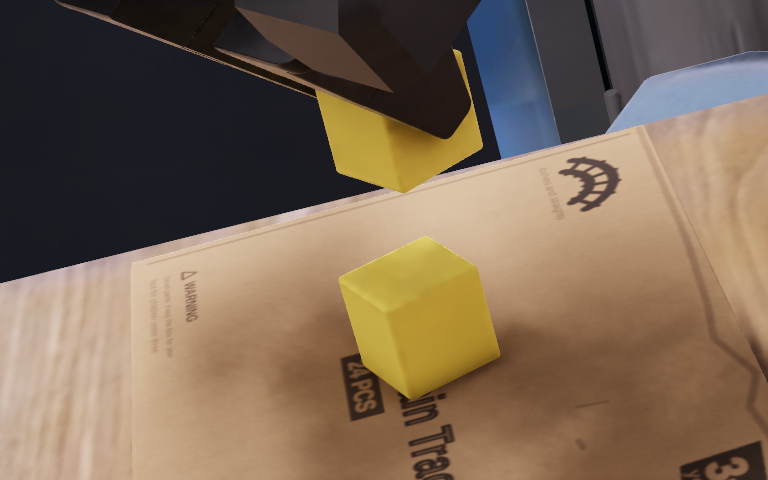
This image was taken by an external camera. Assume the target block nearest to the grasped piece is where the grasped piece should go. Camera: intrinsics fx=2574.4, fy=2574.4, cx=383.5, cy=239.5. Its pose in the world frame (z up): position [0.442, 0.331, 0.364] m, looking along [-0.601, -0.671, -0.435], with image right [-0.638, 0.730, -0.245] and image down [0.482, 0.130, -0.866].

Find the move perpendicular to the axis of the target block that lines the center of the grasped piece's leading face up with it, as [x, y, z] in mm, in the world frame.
[9.5, -1.1, 0.0]

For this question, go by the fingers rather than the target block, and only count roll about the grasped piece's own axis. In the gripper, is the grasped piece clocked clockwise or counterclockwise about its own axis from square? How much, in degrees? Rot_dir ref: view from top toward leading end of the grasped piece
Counterclockwise, 1 degree

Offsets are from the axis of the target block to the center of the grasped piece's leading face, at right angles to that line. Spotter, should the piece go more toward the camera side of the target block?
Yes

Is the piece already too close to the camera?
No

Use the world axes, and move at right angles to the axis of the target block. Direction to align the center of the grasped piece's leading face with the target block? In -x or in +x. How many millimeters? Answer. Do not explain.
+x, 9.5 mm

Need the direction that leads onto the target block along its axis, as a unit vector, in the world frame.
[0.00, 0.00, -1.00]

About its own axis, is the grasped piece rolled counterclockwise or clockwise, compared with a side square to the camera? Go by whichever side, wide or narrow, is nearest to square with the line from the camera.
Counterclockwise

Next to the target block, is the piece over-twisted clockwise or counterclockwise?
counterclockwise

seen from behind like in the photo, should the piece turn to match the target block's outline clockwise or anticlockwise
clockwise

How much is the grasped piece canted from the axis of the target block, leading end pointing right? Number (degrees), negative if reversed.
-1

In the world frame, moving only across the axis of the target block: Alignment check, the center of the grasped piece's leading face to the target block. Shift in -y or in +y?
-y

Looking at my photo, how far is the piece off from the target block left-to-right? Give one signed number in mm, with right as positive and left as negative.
+7.7 mm

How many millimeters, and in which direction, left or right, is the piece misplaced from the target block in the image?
7.7 mm, right

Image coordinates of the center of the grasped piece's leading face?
[410, 161]

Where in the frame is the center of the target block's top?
[406, 271]

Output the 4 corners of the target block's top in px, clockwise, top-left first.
[335, 276], [427, 233], [478, 265], [384, 310]

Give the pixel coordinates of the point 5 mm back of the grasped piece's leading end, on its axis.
[405, 142]

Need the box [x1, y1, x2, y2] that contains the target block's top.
[335, 233, 478, 310]

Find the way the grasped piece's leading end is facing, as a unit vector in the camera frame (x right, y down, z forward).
[0.23, 0.87, 0.44]

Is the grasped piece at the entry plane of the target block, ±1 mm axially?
No

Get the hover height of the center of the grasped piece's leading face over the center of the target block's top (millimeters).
24.5 mm

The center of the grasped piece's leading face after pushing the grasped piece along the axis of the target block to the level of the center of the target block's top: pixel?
[435, 252]

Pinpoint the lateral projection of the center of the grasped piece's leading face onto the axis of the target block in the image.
[380, 179]
